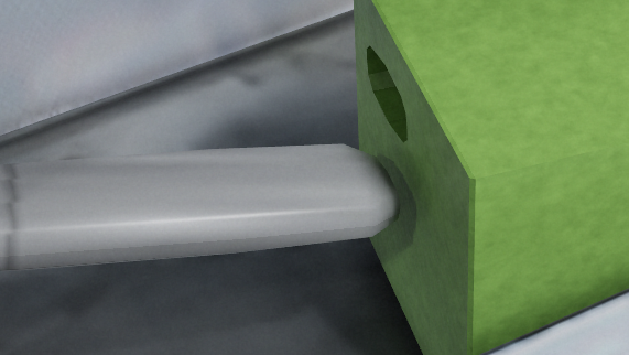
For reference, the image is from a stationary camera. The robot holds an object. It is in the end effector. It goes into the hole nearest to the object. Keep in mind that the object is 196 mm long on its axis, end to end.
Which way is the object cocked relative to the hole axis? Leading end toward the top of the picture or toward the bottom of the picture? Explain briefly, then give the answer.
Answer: Leading end at [390, 187]
50 mm back along its center line: [65, 211]
If it were straight, that would be at [67, 263]
The difference has a component of 52.1 px toward the top of the picture
At about 6.85 px/mm, that's 52.1 / 6.85 = 7.6 mm
Its rear end leans asin(7.6 / 50) = 9° that way, so its leading end points toward the bottom of the picture
So: down

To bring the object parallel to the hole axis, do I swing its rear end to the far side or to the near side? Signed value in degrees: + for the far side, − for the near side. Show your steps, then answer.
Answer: If it were straight, the object would be seen about 77° from end-on
It's seen about 70° from end-on
Its rear end leans 77 - 70 = 7° to the near side, so its leading end points to the far side
So: 7
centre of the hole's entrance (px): [386, 93]
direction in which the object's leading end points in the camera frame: [0.90, -0.04, 0.44]
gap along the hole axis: 3.0 mm
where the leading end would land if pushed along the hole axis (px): [408, 183]
